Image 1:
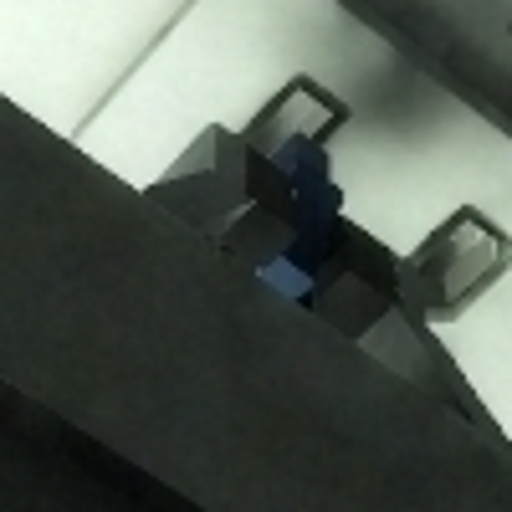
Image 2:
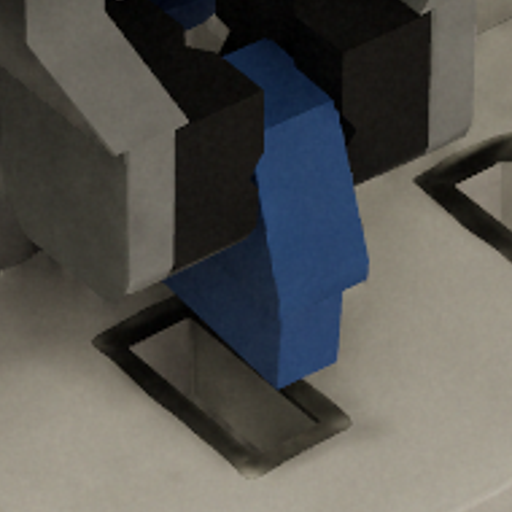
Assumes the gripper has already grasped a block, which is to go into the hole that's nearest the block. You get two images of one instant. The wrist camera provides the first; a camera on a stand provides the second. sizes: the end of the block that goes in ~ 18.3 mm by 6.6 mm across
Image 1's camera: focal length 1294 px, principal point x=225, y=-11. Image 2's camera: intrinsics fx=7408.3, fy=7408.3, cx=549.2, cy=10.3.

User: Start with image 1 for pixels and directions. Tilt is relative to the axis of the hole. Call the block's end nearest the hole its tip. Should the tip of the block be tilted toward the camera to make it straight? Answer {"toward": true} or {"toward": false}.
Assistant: {"toward": false}
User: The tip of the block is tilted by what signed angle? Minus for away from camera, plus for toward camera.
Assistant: +3.7°
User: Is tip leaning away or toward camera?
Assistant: toward
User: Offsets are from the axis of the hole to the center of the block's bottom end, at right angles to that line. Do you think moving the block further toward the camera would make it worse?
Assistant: No
